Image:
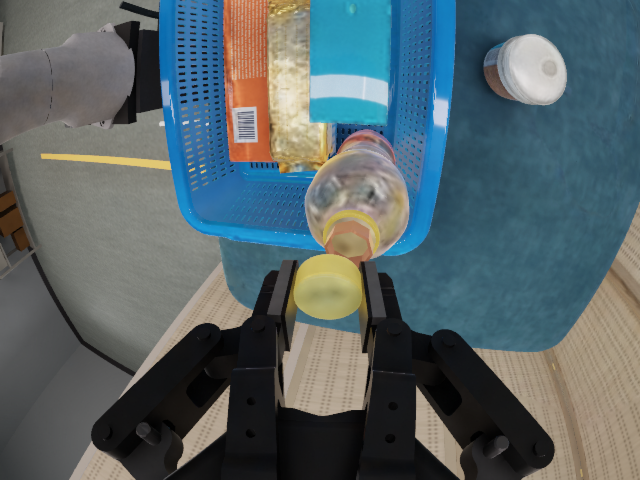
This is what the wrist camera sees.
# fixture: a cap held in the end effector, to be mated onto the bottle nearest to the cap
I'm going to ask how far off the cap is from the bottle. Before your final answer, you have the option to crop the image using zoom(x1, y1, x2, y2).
zoom(280, 200, 430, 350)
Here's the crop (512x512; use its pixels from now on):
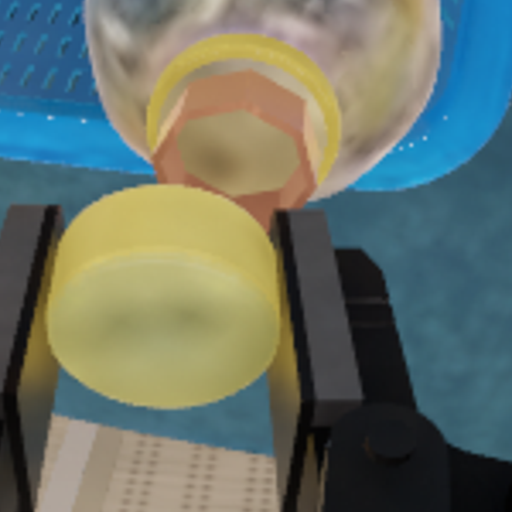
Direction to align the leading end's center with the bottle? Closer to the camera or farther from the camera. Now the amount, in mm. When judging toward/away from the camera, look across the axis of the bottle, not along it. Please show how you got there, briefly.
Leading end at (166, 264), bottle at (233, 173)
Gap along the axis ≈ 15.2 mm
Pushed straight on, it lands at (184, 201)
Its miss has a component of 38.6 px farther from the camera
Scale that way ≈ 5.73 px/mm
Offset = 38.6 / 5.73 = 6.7 mm
=> 6.7 mm closer
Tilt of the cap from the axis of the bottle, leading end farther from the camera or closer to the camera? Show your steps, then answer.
If it were straight, the cap would be seen about 39° from end-on
It's seen about 44° from end-on
Its rear end leans 44 - 39 = 5° farther from the camera, so its leading end points closer to the camera
=> Closer
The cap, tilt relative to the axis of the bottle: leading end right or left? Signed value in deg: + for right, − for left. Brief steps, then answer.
Leading end at (166, 264)
10 mm back along its center line: (163, 319)
If it were straight, that would be at (153, 312)
The difference has a component of 11.4 px right
At about 7.96 px/mm, that's 11.4 / 7.96 = 1.4 mm
Its rear end leans asin(1.4 / 10) = 8° that way, so its leading end points left
=> -8
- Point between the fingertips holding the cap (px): (165, 289)
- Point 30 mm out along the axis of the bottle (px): (205, 310)
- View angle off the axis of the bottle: 33 degrees
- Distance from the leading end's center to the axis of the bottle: 9.0 mm
